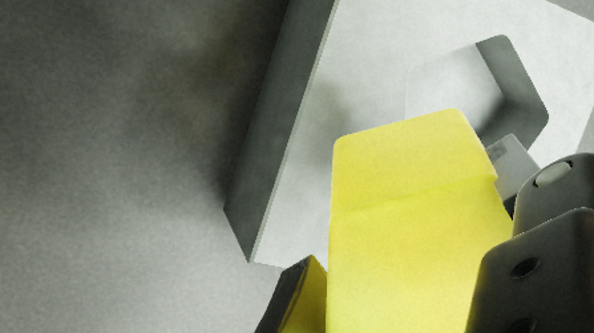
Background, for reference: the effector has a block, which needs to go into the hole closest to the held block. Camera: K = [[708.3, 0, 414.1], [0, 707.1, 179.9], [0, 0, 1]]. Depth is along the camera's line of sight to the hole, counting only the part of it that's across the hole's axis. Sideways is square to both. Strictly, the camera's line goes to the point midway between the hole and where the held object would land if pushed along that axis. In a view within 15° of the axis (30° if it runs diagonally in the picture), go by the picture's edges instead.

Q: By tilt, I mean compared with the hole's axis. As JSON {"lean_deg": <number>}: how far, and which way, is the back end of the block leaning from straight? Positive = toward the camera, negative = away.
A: {"lean_deg": 13}
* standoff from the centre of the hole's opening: 29 mm

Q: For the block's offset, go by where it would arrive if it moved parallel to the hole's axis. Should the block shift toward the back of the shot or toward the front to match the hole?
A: Toward the back

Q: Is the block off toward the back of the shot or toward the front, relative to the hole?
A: Toward the front
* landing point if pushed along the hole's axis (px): [371, 163]
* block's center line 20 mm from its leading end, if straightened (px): [458, 231]
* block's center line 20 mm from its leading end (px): [426, 240]
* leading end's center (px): [416, 199]

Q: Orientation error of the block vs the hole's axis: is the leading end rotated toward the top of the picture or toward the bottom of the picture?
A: up

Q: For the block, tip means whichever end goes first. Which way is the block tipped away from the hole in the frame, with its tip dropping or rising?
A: rising
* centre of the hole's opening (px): [473, 120]
